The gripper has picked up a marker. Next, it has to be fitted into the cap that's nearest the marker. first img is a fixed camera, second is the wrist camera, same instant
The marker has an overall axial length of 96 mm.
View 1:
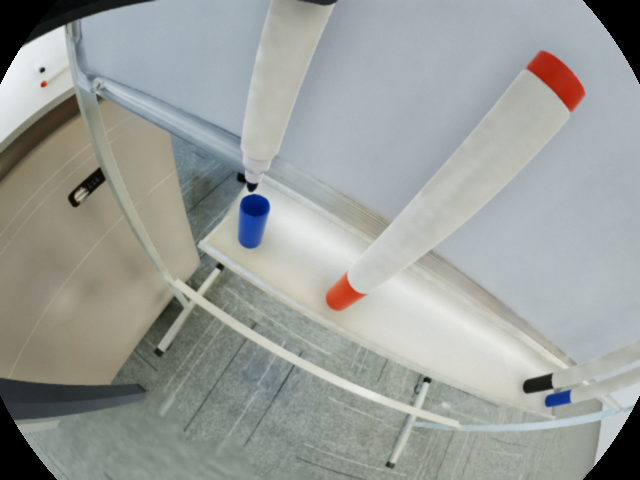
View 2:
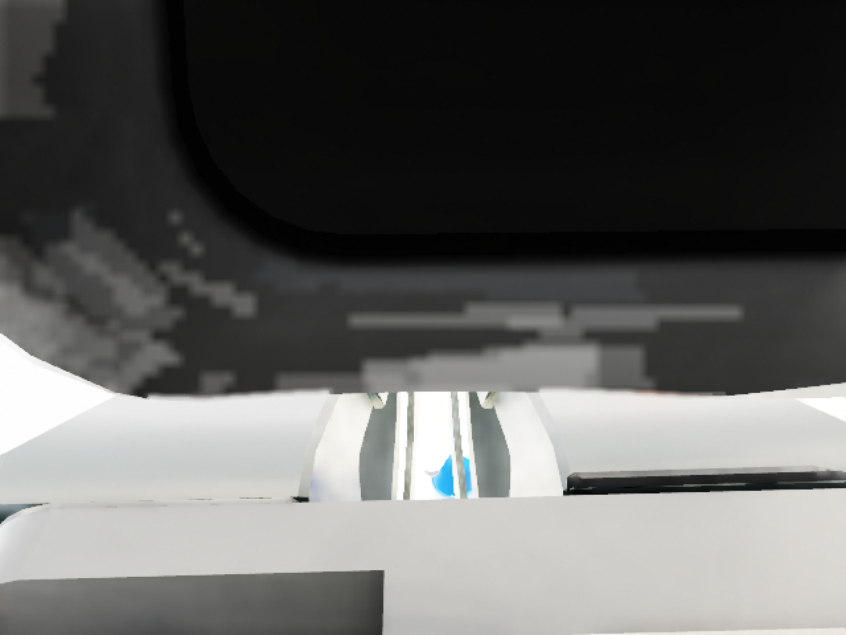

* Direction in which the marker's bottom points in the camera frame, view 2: [0.02, 0.55, 0.84]
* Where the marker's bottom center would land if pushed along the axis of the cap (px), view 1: [250, 194]
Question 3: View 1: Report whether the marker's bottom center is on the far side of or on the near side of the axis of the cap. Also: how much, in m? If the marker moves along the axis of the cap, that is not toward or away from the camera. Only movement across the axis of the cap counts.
Far side, 0.004 m
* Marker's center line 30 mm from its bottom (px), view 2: [430, 409]
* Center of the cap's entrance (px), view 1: [254, 205]
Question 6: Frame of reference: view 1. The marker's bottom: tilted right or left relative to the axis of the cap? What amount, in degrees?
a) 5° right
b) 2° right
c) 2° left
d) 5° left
c
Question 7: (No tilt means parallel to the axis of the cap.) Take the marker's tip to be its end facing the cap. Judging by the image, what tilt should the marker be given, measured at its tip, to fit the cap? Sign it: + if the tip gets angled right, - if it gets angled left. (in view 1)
2°
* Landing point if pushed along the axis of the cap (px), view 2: [432, 477]
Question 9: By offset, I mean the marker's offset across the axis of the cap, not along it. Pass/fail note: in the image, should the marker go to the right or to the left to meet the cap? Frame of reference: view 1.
To the right
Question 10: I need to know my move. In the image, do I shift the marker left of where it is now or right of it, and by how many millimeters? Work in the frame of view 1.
Right of it, 2 mm
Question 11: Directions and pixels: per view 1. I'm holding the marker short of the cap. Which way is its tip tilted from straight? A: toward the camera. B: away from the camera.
B
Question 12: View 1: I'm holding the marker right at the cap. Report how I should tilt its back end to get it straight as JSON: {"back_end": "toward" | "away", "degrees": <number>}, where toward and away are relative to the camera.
{"back_end": "away", "degrees": 3}
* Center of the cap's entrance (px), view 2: [454, 476]
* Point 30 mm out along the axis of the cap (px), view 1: [267, 133]
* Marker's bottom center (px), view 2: [432, 473]
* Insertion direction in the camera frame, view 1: [-0.30, 0.49, 0.82]
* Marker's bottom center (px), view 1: [250, 191]
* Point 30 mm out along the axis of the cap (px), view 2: [447, 415]
